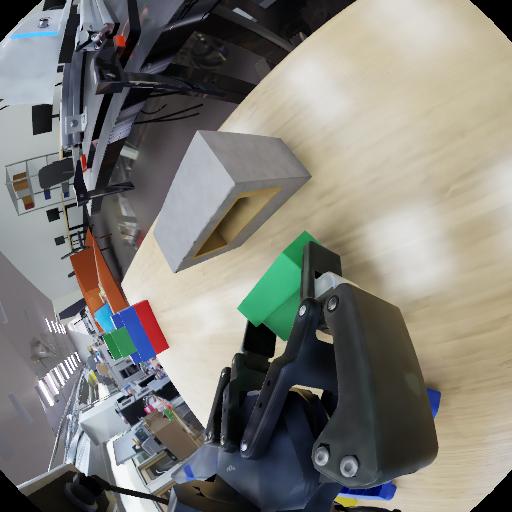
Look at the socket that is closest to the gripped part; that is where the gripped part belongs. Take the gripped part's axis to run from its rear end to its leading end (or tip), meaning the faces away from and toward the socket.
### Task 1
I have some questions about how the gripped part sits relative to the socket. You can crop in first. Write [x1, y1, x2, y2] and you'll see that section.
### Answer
[170, 140, 410, 380]
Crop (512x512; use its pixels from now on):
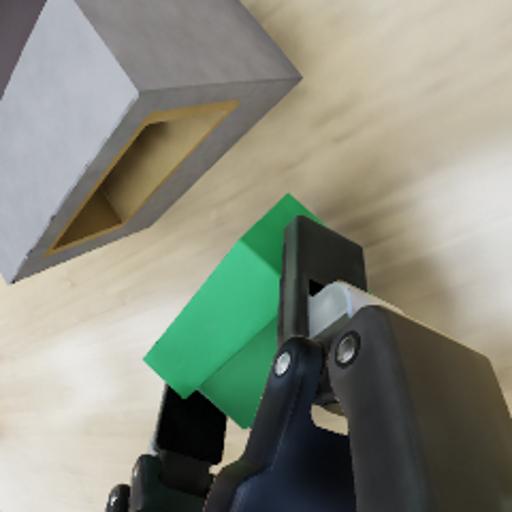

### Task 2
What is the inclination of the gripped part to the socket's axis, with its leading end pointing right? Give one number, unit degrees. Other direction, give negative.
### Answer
-15

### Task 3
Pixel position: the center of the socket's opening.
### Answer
(132, 184)

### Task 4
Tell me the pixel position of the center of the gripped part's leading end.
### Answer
(209, 282)

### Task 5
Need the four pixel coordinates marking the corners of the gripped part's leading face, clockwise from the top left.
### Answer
(238, 239), (288, 191), (192, 309), (140, 360)

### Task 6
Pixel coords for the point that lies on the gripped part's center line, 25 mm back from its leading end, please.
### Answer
(273, 339)

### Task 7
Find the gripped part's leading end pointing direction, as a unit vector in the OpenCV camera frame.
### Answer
[-0.73, -0.66, 0.14]

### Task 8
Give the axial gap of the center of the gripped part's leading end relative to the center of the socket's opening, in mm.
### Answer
37.0 mm

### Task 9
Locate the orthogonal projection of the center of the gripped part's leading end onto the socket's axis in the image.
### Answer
(199, 289)

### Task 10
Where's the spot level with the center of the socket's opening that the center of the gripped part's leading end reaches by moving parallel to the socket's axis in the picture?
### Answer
(143, 179)

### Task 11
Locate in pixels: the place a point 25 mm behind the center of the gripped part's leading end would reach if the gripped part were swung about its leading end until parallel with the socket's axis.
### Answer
(255, 354)
